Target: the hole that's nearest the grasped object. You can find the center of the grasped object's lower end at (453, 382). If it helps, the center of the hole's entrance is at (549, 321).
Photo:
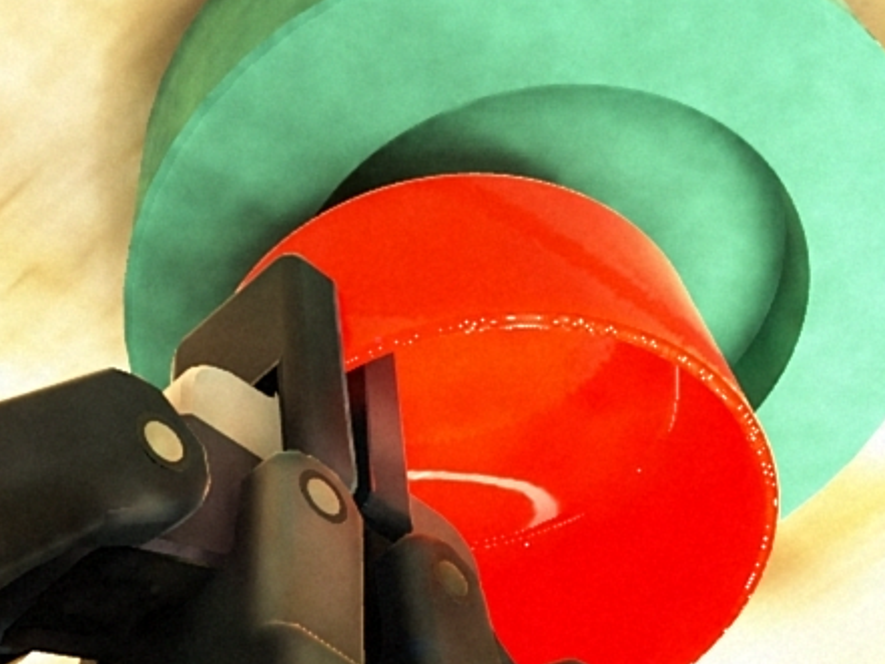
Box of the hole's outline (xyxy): [281, 85, 809, 518]
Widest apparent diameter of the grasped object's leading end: 494 px
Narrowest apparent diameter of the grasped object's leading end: 387 px
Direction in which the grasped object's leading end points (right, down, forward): [-0.15, -0.49, 0.86]
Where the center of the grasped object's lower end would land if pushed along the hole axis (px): (450, 365)
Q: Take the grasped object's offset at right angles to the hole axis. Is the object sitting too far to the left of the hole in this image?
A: Yes
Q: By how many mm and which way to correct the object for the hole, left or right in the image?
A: 15.4 mm right
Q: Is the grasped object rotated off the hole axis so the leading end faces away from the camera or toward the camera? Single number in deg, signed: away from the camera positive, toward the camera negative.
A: +1
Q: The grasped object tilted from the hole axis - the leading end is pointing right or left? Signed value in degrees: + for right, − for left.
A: -1
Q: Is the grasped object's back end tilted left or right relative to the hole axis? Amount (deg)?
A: 1° right
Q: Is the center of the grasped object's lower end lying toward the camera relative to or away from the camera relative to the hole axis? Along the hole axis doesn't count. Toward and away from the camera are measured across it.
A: Away
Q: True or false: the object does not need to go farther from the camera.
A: True
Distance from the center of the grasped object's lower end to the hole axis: 1.58 cm
